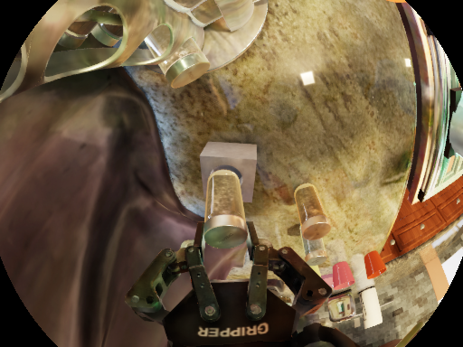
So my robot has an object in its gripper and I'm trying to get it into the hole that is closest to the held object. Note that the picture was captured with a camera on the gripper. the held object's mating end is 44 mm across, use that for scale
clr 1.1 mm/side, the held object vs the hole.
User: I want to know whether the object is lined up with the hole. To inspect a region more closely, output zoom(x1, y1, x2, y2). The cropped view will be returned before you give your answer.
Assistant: zoom(150, 110, 290, 250)
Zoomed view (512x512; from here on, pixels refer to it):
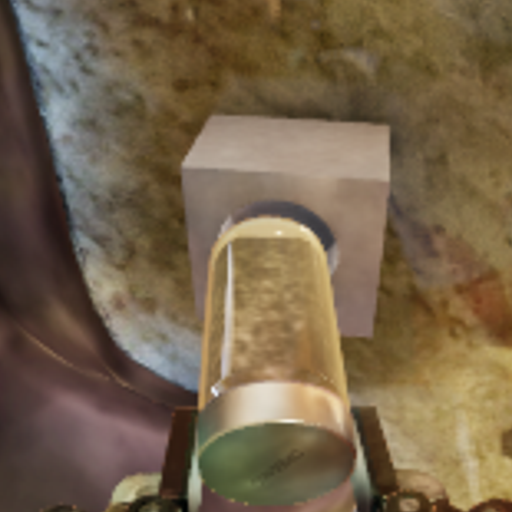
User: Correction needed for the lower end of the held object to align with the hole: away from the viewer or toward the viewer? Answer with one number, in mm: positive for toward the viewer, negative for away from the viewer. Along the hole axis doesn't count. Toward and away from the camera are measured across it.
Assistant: 2
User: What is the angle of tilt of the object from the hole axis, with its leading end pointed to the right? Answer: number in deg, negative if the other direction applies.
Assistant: -10
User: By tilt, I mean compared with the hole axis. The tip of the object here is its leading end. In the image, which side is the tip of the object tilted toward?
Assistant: Left
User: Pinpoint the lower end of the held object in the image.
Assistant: (268, 261)
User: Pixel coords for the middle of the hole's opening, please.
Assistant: (277, 251)
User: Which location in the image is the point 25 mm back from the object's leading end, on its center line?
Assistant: (269, 305)
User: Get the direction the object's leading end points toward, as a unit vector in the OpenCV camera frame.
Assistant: [-0.06, -0.57, 0.82]
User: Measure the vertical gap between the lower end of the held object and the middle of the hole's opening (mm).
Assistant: 5
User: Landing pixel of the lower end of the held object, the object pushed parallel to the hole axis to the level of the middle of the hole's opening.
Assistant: (270, 254)
